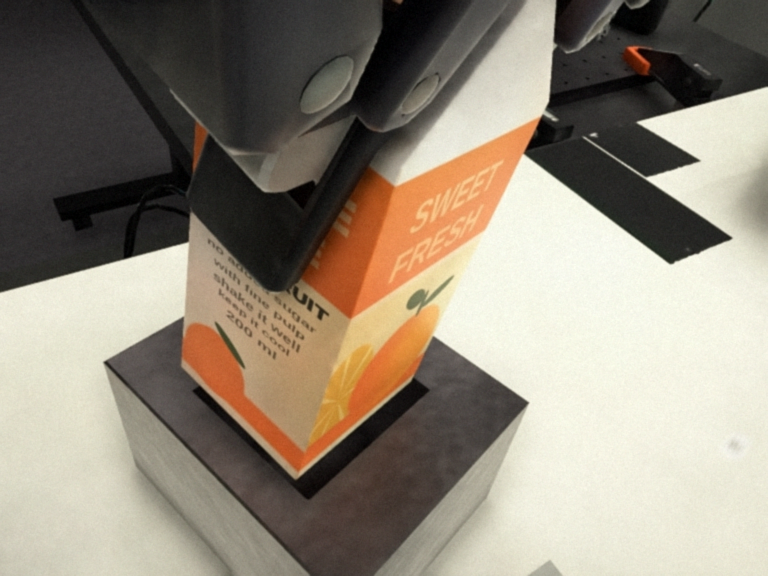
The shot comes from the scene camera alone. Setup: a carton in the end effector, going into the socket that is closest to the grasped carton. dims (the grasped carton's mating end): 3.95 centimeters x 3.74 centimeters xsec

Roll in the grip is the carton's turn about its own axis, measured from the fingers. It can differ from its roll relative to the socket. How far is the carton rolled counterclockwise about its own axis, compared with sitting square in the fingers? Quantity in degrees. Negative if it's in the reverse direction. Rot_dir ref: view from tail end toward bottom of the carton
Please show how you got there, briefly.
Across its bottom, its midline runs from (249, 326) to (359, 426)
Square in the fingers, that would run from (246, 328) to (361, 424)
So it's rolled about 3° clockwise
So: -3

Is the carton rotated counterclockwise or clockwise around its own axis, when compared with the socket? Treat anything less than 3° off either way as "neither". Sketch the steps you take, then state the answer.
Across its bottom, its midline runs from (249, 326) to (359, 426)
Matched to the socket, that would run from (250, 325) to (357, 427)
So it's rolled about 1° counterclockwise
So: neither

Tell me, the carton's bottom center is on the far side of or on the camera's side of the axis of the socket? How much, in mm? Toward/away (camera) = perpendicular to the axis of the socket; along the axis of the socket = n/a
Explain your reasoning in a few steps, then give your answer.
Bottom at (301, 374), socket at (314, 390)
Gap along the axis ≈ 5.7 mm
Pushed straight in, it lands at (301, 389)
Its miss has a component of 1.1 px away from the camera
Scale that way ≈ 3.35 px/mm
Offset = 1.1 / 3.35 = 0.3 mm
So: Far side, 0.3 mm

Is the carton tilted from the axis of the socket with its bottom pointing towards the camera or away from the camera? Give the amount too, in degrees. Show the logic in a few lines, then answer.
Bottom at (301, 374)
30 mm back along its center line: (325, 283)
If it were straight, that would be at (304, 278)
The difference has a component of 2.2 px towards the camera
At about 3.36 px/mm, that's 2.2 / 3.36 = 0.7 mm
Its tail end leans asin(0.7 / 30) = 1° that way, so its bottom points away from the camera
So: Away, 1°

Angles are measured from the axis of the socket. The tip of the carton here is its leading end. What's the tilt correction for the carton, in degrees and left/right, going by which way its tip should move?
8° right

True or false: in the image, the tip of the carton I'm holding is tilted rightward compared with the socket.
False

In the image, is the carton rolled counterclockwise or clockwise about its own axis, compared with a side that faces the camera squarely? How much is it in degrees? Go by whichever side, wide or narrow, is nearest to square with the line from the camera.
Clockwise, 34°
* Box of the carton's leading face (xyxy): [180, 293, 411, 480]
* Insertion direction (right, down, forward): [-0.11, 0.73, 0.67]
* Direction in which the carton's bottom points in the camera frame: [-0.25, 0.70, 0.67]
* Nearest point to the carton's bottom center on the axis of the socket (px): (314, 375)
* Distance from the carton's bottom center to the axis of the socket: 3.1 mm
